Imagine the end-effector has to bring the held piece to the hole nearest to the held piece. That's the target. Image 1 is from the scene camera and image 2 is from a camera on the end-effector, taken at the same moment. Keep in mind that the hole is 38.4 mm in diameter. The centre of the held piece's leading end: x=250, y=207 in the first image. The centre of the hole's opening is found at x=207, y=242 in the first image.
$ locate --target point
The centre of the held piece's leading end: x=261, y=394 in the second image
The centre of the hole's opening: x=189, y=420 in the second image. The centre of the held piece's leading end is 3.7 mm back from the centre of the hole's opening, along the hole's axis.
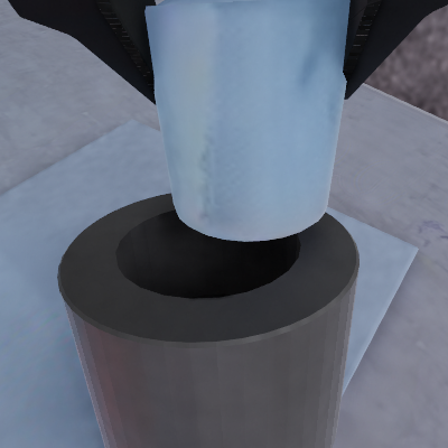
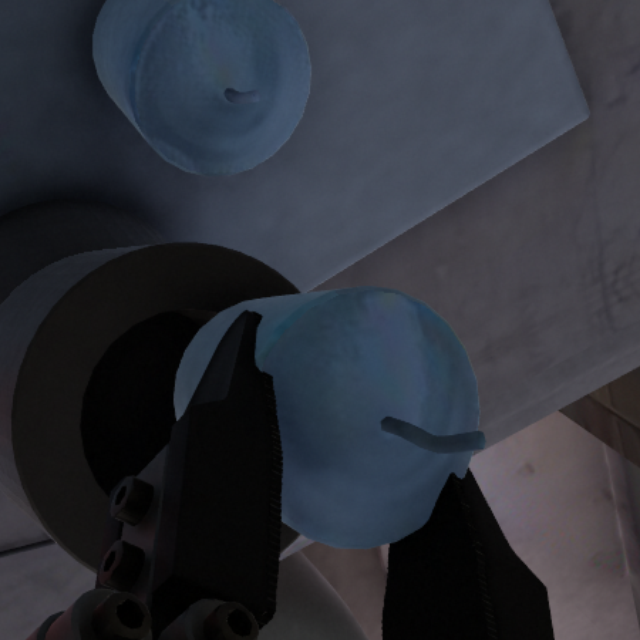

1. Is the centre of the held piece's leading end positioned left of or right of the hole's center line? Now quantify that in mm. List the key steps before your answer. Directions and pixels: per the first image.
Leading end at x=250, y=207, hole at x=207, y=242
Gap along the axis ≈ 3.7 mm
Pushed straight in, it lands at x=250, y=222
Its miss has a component of 43.2 px right
Scale that way ≈ 4.55 px/mm
Offset = 43.2 / 4.55 = 9.5 mm
Answer: Right, 9.5 mm
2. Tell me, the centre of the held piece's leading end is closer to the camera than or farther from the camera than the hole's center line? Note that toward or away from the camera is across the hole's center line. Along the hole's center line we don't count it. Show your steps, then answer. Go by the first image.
The first image: leading end at x=250, y=207, hole at x=207, y=242
The second image: leading end at x=261, y=394, hole at x=189, y=420
Let g be the gap along the axis, d the offset away from the first image's camera, and s the offset to the right in the first image
s ≈ 9.5 mm
In the first image it looks 7.1 mm out along the axis: 0.87 g + 0.49 d - 0.03 s = 7.1
In the second image it looks -8.2 mm across the axis (down is positive): -1.0 d + 0.04 s = -8.2
Solving: g = 3.7 mm, d = 8.6 mm
Answer: Farther
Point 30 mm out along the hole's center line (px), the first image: x=197, y=95
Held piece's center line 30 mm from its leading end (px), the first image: x=248, y=63
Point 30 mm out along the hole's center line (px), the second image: x=253, y=441
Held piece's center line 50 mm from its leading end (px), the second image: x=401, y=426
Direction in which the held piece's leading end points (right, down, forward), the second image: [-0.39, -0.09, 0.92]
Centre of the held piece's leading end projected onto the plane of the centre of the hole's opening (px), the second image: x=253, y=392
